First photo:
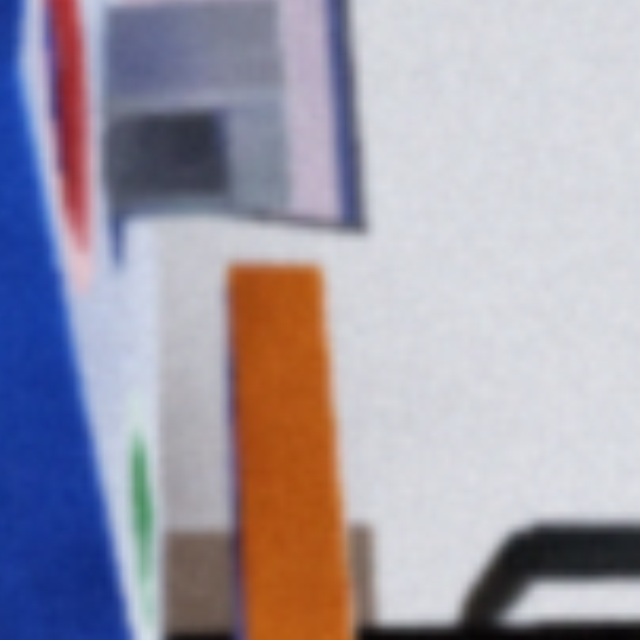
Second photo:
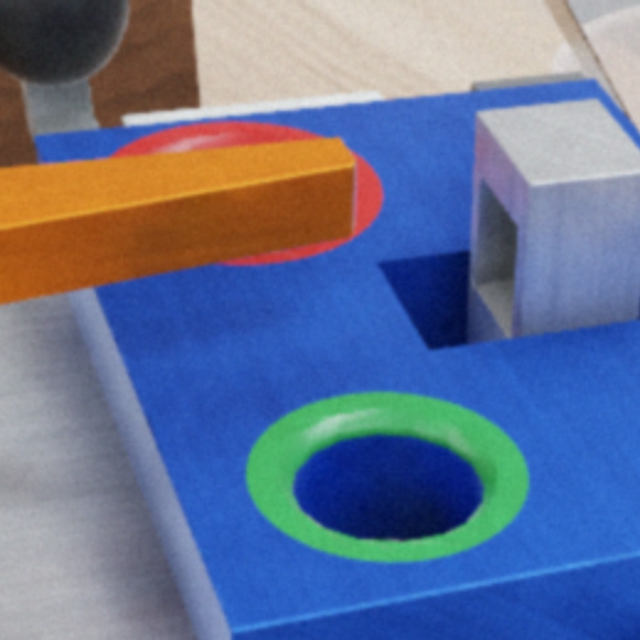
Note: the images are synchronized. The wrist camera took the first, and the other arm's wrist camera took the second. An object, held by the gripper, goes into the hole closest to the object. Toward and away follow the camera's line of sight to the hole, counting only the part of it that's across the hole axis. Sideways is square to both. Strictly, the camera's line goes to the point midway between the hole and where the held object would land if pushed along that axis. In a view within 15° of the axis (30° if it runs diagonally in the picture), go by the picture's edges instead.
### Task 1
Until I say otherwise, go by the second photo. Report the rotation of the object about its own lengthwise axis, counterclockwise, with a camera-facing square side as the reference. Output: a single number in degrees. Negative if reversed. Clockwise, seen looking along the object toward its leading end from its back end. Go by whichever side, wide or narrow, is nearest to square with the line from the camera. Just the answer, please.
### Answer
-35
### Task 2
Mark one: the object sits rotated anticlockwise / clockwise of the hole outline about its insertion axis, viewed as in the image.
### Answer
clockwise
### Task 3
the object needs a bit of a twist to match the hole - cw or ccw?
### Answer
ccw
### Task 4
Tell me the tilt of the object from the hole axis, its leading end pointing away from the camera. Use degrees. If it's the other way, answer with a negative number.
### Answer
6
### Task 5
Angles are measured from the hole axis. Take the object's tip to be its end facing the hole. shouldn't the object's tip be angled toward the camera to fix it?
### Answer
yes
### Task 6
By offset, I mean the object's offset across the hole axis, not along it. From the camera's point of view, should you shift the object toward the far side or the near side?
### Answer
The far side
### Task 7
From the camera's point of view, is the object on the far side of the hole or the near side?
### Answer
The near side
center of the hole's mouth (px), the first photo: (156, 157)
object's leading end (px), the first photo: (273, 277)
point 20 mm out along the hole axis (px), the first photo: (156, 312)
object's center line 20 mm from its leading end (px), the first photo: (282, 472)
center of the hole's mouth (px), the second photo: (497, 258)
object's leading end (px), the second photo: (349, 186)
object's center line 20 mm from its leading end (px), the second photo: (156, 221)
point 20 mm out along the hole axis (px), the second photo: (317, 282)
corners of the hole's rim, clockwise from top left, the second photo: (484, 184), (517, 230), (510, 331), (480, 284)
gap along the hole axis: 16.4 mm
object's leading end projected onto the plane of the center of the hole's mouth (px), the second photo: (503, 169)
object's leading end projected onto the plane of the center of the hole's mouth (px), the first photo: (266, 152)
